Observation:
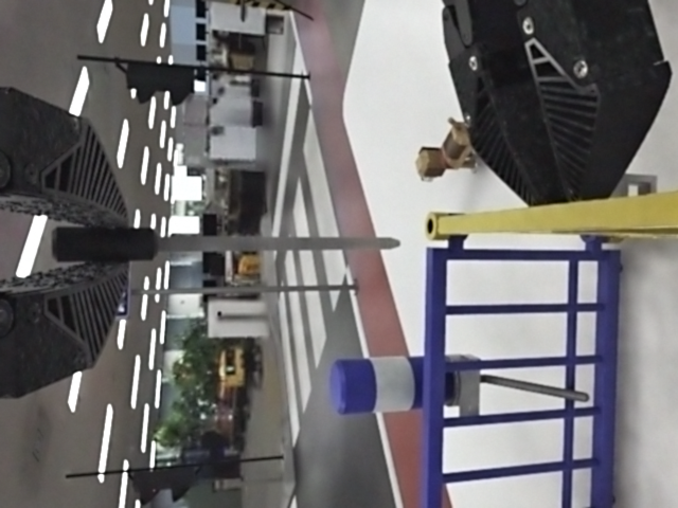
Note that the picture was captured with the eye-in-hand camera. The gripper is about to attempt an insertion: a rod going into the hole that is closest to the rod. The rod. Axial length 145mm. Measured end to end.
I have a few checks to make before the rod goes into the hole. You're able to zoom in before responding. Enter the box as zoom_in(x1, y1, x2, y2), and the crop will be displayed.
zoom_in(330, 170, 460, 300)
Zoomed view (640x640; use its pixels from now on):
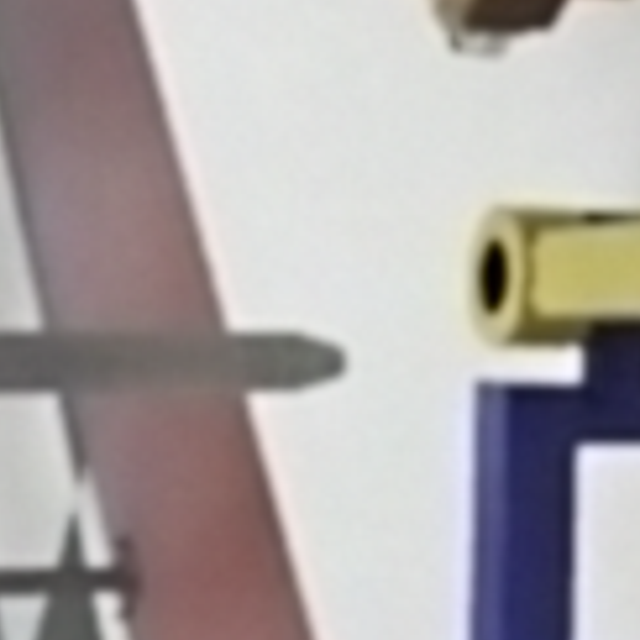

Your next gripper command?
Tilt the rod's tail end 12 degrees further from the camera, pivoting on its leading end. Move the rod 8.5 mm toward the top of the picture. Then push it straight in.
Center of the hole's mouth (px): (493, 276)
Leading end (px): (338, 361)
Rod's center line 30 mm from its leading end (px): (59, 362)
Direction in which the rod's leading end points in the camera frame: [0.90, -0.01, 0.44]
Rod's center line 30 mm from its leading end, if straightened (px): (36, 357)
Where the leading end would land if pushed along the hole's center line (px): (491, 363)
